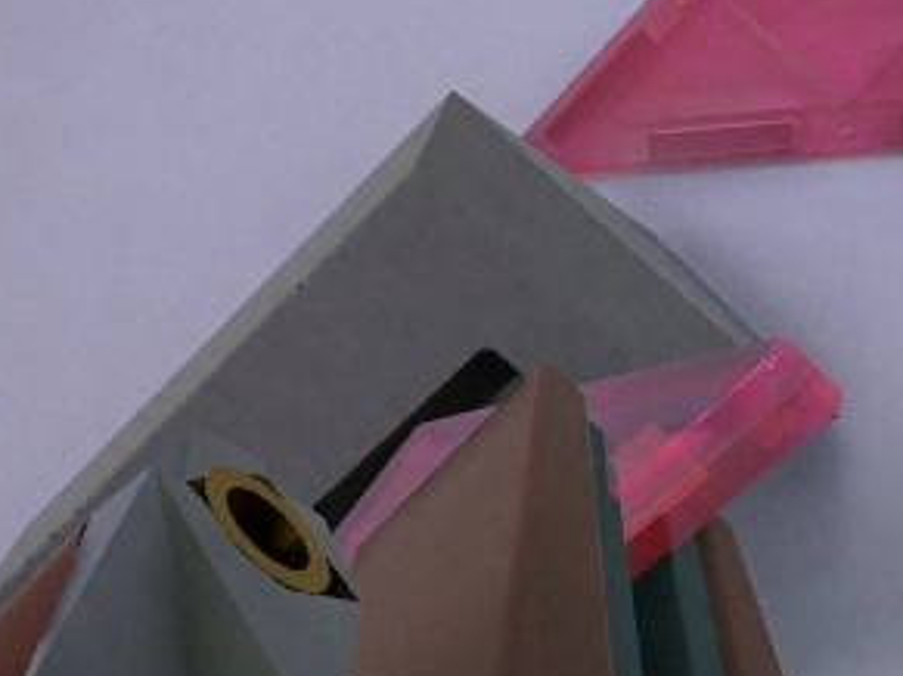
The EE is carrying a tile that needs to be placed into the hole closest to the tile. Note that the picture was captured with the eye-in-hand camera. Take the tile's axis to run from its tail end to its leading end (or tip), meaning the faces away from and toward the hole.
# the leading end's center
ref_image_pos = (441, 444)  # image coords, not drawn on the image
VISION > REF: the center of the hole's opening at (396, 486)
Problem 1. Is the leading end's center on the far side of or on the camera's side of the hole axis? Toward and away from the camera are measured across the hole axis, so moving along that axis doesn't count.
camera's side
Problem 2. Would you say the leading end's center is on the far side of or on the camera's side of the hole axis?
camera's side
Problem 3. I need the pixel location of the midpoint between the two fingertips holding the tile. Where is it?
(543, 561)
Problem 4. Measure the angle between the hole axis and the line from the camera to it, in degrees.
33°
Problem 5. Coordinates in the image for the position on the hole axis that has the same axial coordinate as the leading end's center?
(363, 573)
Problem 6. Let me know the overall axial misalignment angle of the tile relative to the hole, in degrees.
1°
